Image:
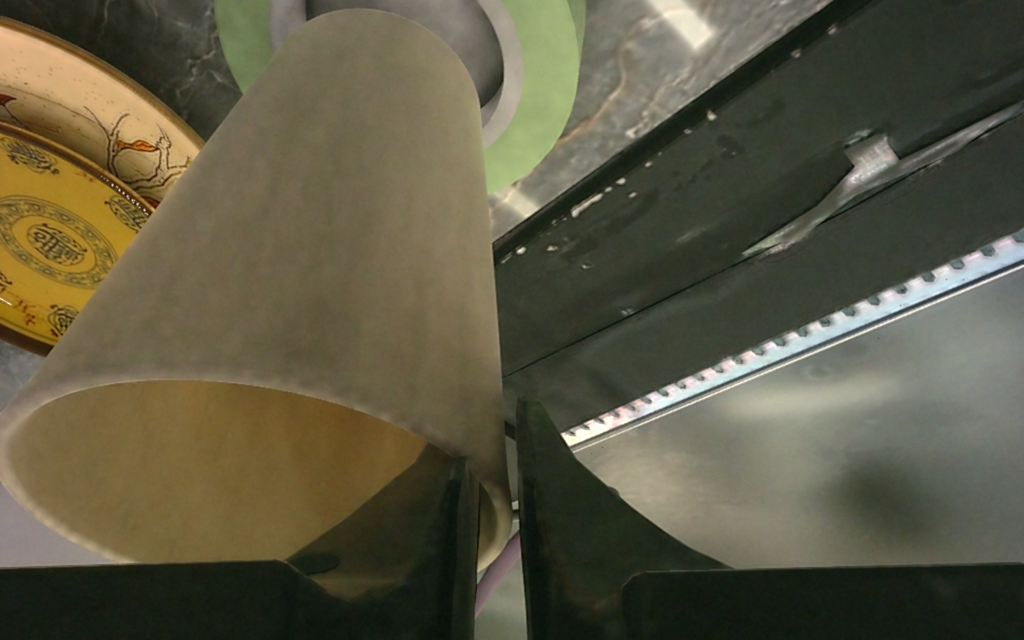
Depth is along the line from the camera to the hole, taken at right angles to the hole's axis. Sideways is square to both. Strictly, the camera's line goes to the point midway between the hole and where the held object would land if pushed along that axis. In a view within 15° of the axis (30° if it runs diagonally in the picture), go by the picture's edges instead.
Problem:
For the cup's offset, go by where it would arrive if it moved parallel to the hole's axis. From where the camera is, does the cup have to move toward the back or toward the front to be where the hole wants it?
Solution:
front

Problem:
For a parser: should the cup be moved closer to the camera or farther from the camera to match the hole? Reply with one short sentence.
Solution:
It should be moved closer to the camera.

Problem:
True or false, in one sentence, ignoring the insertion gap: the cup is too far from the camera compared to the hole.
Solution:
True, it is too far from the camera.

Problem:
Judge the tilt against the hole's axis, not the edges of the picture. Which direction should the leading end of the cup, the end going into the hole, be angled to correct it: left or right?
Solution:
right

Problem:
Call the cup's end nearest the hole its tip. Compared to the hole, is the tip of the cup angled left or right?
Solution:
Left.
